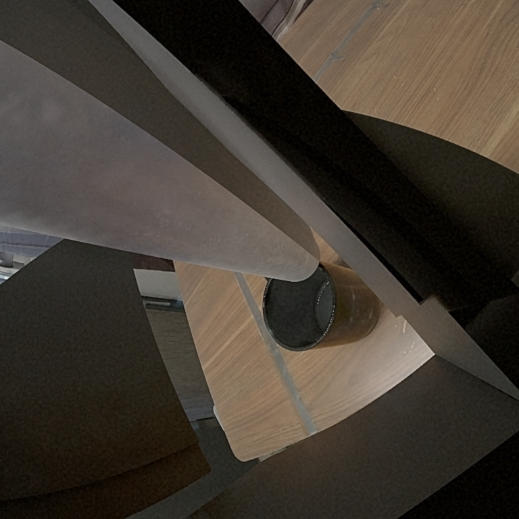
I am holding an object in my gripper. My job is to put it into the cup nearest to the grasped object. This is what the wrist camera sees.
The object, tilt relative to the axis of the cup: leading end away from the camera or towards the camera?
away
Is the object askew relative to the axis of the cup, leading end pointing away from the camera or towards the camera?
away
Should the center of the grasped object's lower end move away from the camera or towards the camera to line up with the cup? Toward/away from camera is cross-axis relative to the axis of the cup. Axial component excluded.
away
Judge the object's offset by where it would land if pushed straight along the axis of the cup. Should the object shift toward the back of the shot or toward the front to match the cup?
Toward the back
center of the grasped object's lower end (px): (295, 256)
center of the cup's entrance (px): (294, 303)
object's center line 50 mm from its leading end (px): (279, 246)
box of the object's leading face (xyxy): [271, 231, 320, 281]
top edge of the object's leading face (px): (299, 231)
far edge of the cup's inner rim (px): (264, 295)
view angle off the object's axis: 15.6°
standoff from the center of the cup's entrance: 14 mm
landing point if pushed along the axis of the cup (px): (305, 259)
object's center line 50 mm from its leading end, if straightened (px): (253, 244)
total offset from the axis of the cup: 43 mm
